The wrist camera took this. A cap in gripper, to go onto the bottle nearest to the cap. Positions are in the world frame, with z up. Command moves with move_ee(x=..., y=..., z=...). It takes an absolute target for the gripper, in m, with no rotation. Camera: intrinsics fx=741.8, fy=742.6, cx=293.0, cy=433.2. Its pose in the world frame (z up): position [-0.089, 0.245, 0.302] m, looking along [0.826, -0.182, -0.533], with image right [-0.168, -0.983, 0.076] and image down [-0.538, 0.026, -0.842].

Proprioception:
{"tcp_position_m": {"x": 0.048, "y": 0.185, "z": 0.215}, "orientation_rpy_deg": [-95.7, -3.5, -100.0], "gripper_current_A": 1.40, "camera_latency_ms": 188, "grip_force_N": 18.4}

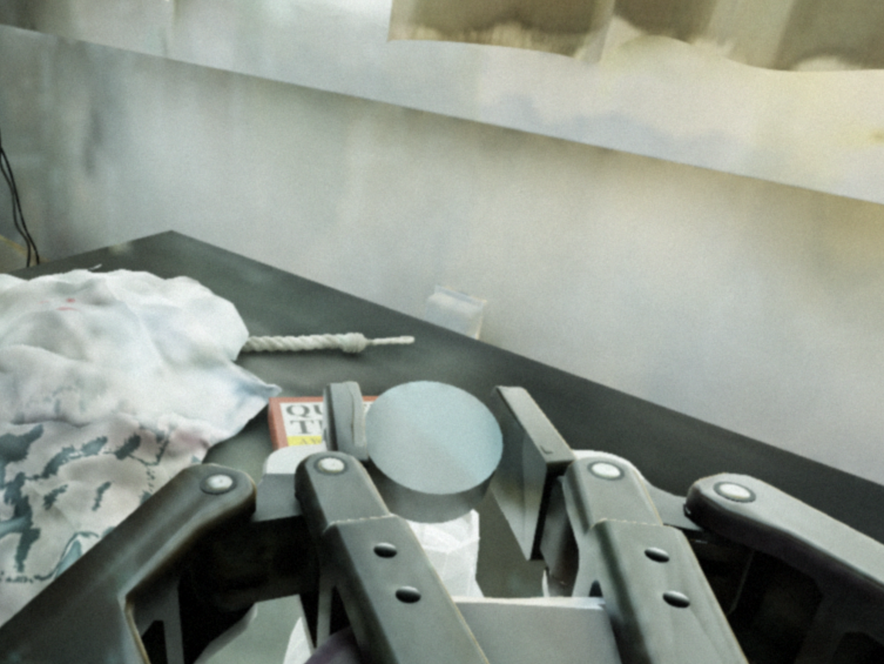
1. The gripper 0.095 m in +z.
move_ee(x=0.048, y=0.185, z=0.310)
